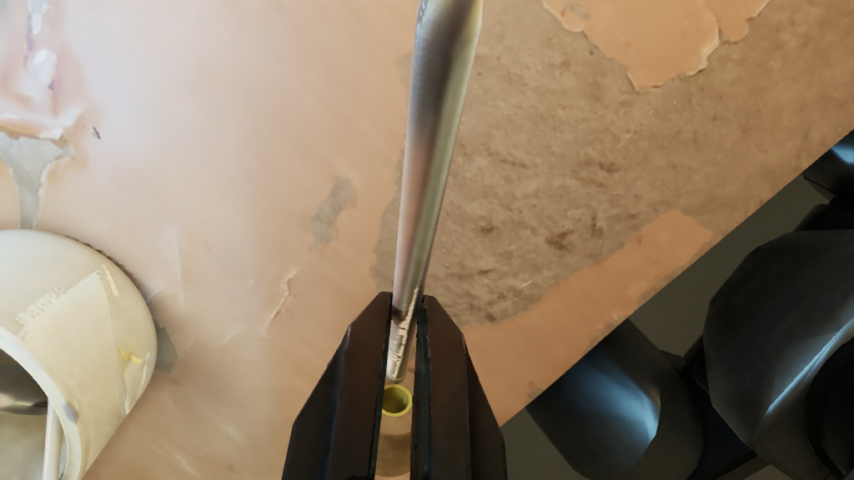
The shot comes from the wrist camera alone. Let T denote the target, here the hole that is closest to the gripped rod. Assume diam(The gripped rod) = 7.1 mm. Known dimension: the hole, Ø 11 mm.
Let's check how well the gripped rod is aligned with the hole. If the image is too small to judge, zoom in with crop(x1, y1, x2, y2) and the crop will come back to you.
crop(330, 320, 480, 470)
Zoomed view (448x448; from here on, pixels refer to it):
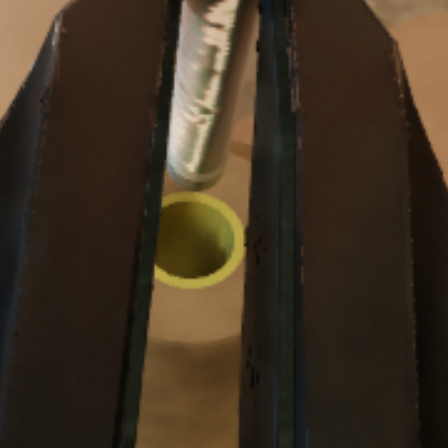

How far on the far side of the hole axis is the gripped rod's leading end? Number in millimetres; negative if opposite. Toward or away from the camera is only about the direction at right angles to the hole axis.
1.5

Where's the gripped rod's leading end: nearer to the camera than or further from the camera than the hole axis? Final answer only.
further

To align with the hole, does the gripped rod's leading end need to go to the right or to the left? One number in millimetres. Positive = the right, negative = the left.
0.2

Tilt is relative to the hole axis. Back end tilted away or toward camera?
toward

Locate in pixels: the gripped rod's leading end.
(196, 160)

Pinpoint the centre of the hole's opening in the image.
(189, 239)

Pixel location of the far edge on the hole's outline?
(193, 200)

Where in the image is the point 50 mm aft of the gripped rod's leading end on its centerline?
(214, 39)

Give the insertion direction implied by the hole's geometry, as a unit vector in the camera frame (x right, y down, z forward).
[-0.10, 0.75, 0.65]

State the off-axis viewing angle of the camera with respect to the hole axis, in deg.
34°

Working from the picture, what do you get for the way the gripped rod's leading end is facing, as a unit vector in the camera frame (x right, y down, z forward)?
[-0.08, 0.43, 0.90]

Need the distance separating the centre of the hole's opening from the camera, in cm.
22.5 cm

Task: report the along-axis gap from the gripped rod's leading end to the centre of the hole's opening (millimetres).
13.7 mm

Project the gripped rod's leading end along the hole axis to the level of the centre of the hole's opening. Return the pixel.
(189, 228)

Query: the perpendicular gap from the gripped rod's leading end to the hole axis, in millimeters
1.5 mm
